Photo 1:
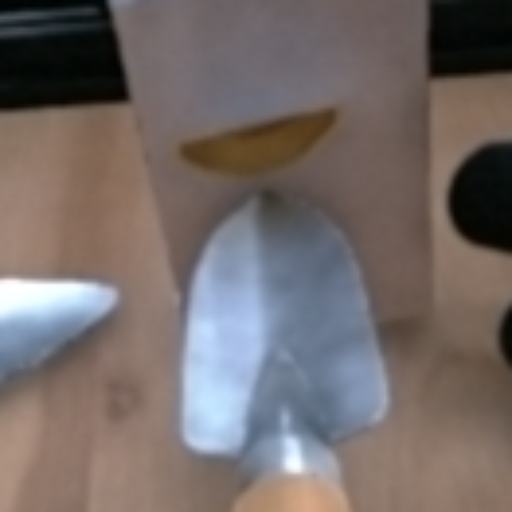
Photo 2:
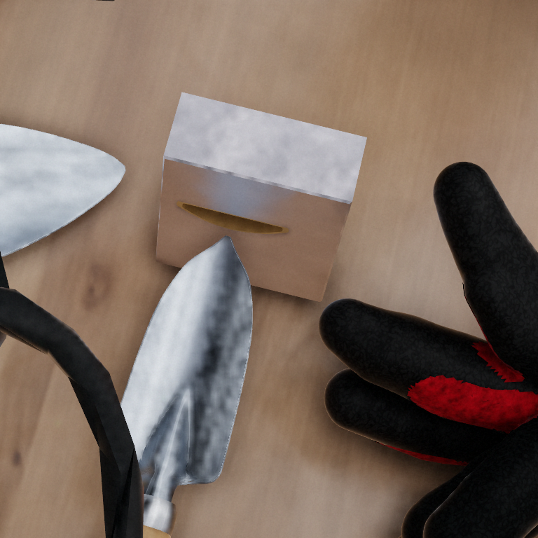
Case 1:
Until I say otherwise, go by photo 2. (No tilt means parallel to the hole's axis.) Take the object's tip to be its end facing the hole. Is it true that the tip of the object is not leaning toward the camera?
No

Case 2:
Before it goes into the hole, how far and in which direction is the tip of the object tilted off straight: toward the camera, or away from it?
7° toward the camera

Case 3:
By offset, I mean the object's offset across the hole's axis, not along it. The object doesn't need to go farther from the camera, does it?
No, it doesn't.

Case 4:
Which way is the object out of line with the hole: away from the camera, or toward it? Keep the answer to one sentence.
It is out of line away from the camera.

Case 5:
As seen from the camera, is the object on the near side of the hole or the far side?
far
